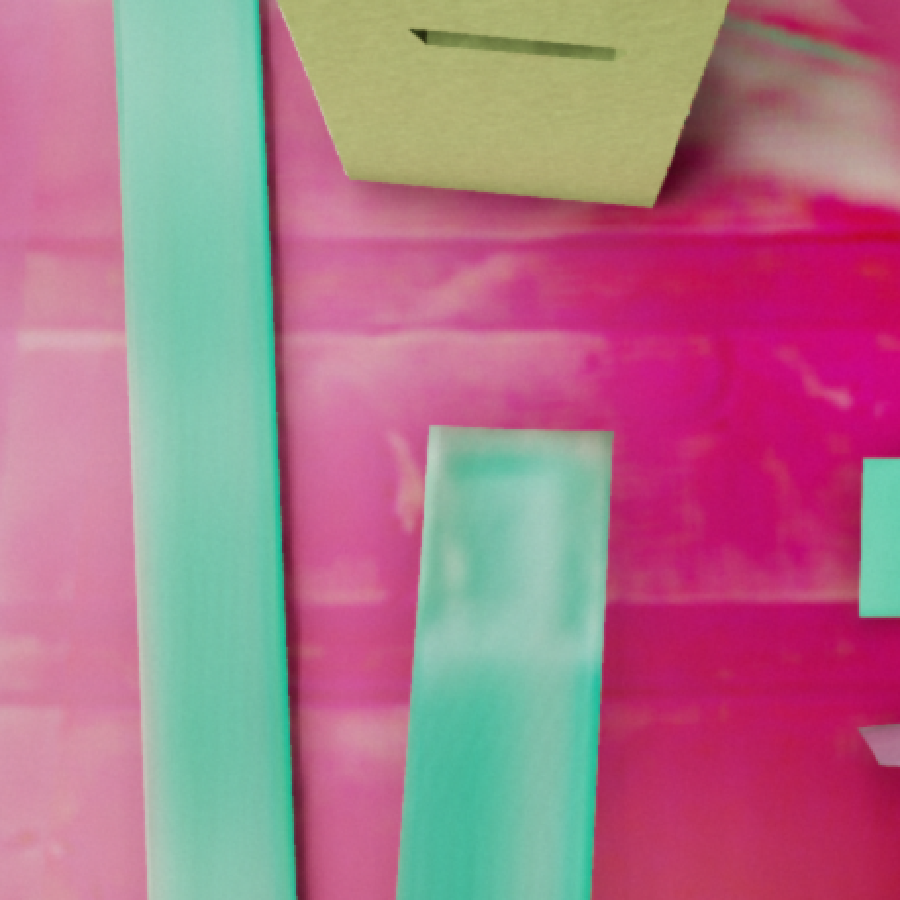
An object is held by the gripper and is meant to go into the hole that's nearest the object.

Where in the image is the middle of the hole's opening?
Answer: (520, 46)
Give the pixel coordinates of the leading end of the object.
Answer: (522, 426)
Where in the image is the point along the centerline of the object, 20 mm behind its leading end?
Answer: (506, 660)
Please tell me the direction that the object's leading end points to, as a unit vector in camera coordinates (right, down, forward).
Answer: [0.06, -0.98, 0.18]
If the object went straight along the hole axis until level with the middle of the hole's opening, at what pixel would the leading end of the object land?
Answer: (548, 92)
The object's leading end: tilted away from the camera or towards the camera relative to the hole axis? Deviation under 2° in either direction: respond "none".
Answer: Away
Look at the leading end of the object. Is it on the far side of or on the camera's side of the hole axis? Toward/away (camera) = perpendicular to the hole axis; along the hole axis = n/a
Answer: Far side
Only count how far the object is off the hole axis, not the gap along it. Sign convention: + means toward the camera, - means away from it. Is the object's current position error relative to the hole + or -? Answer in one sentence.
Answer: The error is -.
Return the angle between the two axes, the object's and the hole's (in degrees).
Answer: 9
